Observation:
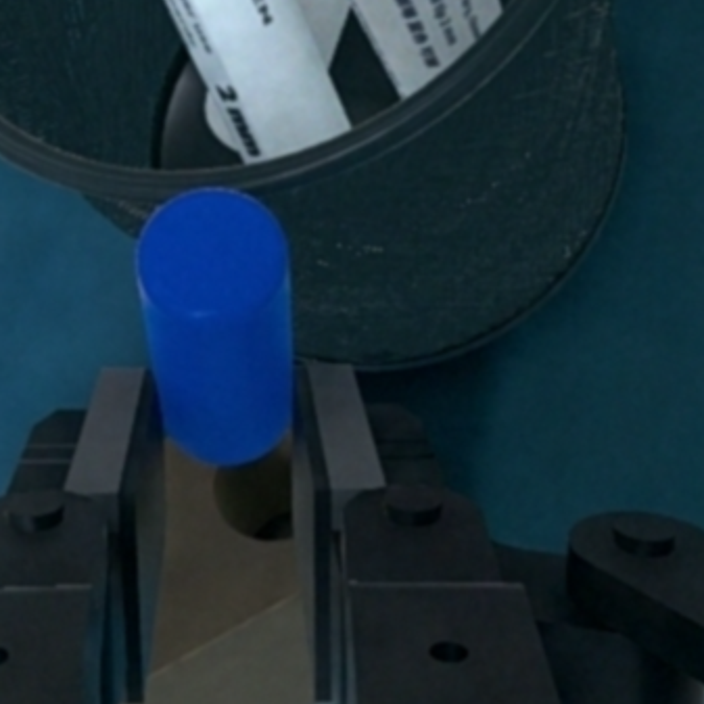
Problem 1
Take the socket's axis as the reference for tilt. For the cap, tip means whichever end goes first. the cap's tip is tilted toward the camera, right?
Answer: no
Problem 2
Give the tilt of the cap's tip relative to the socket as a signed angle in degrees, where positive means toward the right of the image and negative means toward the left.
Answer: -4.9°
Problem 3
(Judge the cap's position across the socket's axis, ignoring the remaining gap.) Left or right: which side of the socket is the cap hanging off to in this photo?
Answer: left
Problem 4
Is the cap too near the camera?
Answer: Yes
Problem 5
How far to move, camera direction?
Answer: 1.9 mm away from the camera.
